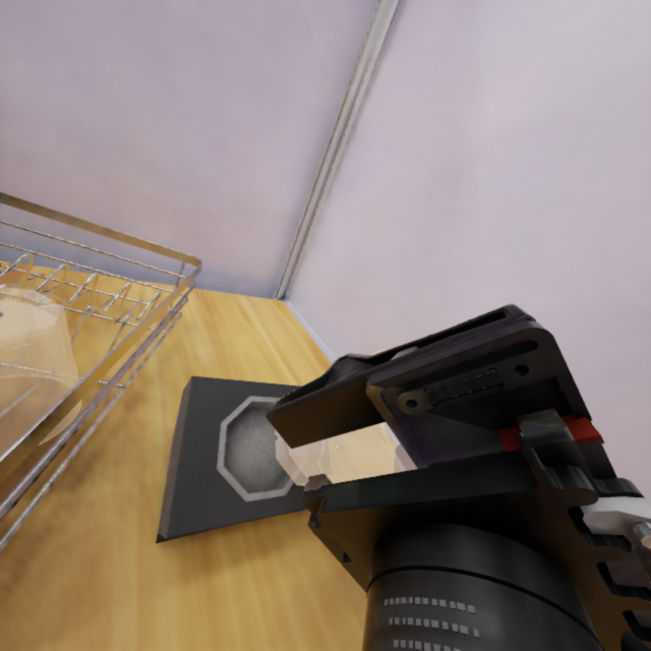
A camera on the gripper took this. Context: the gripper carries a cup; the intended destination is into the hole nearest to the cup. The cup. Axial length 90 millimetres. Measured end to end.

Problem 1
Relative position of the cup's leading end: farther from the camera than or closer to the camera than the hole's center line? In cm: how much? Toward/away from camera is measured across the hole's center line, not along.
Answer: 2.0 cm farther
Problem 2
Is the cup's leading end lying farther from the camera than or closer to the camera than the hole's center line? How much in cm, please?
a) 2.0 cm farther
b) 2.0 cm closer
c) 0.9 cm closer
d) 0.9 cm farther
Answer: a
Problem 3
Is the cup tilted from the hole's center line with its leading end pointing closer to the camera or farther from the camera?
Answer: closer
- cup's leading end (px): (304, 437)
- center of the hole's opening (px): (267, 443)
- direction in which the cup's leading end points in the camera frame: [-0.77, 0.40, 0.50]
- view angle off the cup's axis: 48°
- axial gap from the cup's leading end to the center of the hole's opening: 2.5 cm
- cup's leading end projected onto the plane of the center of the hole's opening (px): (289, 442)
